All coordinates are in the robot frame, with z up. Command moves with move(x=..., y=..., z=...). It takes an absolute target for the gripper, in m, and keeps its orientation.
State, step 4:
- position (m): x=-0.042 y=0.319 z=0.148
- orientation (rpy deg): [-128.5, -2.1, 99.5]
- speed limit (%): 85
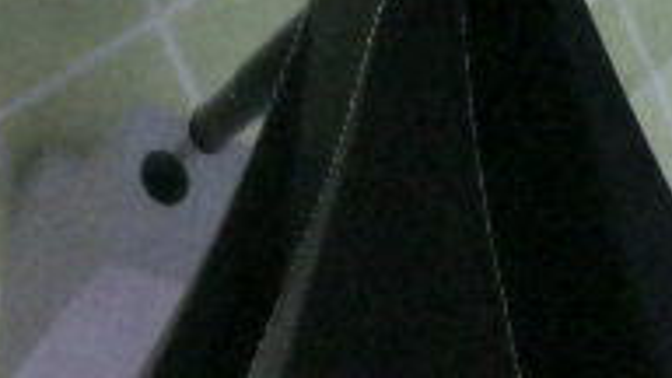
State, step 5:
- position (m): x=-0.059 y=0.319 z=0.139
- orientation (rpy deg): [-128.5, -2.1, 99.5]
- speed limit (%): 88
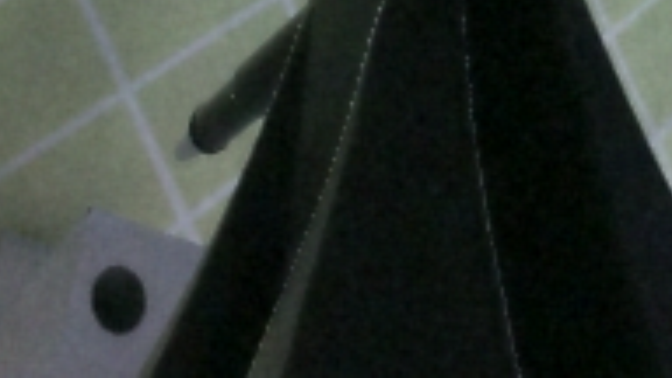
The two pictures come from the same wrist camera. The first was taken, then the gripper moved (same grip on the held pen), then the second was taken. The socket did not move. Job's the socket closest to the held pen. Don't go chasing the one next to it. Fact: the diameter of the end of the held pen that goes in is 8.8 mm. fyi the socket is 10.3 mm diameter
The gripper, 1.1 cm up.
move(x=-0.059, y=0.319, z=0.150)
